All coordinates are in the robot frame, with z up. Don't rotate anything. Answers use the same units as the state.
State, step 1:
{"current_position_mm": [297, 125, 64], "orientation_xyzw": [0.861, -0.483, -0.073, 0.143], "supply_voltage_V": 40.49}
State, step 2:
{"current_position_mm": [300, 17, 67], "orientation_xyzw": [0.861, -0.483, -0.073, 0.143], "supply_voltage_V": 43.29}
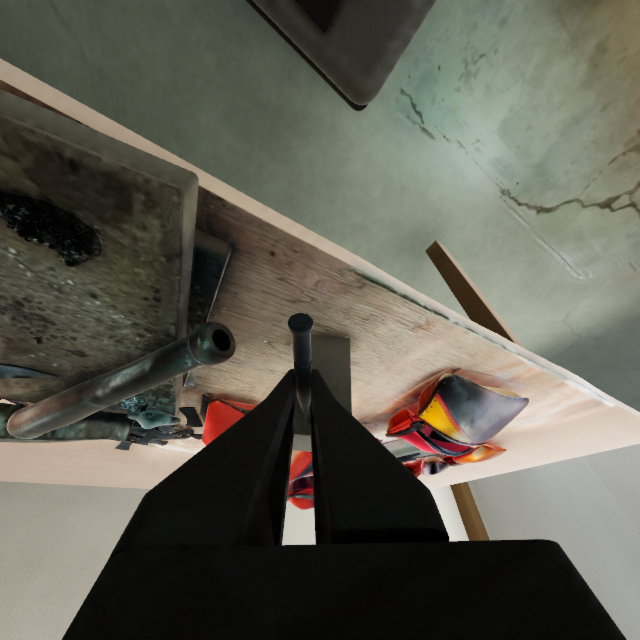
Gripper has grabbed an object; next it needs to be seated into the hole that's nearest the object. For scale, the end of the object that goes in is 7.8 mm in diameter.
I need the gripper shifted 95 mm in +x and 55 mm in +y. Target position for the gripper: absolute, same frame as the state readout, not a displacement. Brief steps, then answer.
Now at [300, 17, 67]
Move by [95, 55, 0]
x: 300 + 95 = 395
y: 17 + 55 = 72
z: 67 + 0 = 67
Answer: [395, 72, 67]
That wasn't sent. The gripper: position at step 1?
[297, 125, 64]
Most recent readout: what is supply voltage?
43.29 V
